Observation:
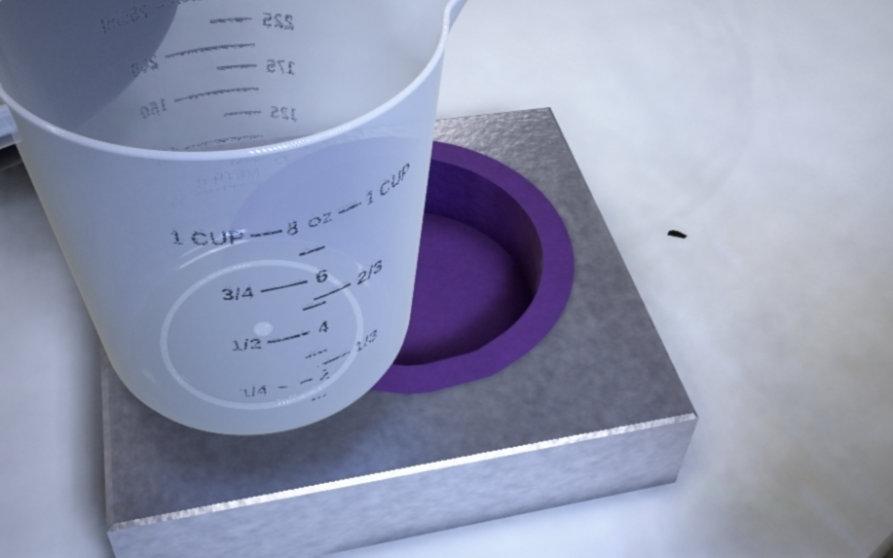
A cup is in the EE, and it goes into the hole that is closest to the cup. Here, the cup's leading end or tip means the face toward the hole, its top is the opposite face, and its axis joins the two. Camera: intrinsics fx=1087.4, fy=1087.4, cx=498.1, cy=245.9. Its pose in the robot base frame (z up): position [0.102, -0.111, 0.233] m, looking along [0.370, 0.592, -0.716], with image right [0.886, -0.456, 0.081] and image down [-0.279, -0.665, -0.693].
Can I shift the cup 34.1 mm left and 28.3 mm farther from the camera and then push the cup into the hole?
Not yet. That move goes the wrong way. Swing the cup's top 2.7 degrees closer to the camera, pivoting on its leading end. Move the cup 34.1 mm right and 28.3 mm farther from the camera. Then slide it straight in.
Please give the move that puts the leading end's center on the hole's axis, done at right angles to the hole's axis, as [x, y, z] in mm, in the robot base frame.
[41.6, 15.2, 0.0]
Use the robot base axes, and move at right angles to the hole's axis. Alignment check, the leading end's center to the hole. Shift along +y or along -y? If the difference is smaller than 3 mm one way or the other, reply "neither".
+y
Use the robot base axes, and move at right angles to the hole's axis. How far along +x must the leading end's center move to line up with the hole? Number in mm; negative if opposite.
41.6
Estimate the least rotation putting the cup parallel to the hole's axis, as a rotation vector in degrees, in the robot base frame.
[3, 0, 0]
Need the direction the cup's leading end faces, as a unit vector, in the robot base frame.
[0.00, -0.05, -1.00]
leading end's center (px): (263, 331)
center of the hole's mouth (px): (400, 250)
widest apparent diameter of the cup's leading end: 273 px
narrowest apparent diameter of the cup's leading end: 196 px
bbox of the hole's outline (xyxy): [256, 156, 542, 364]
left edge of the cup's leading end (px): (125, 340)
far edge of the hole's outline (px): (391, 155)
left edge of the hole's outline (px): (253, 256)
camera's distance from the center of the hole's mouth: 28.3 cm
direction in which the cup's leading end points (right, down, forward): [-0.06, 0.73, 0.69]
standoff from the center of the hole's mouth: 4.2 mm
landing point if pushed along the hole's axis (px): (264, 343)
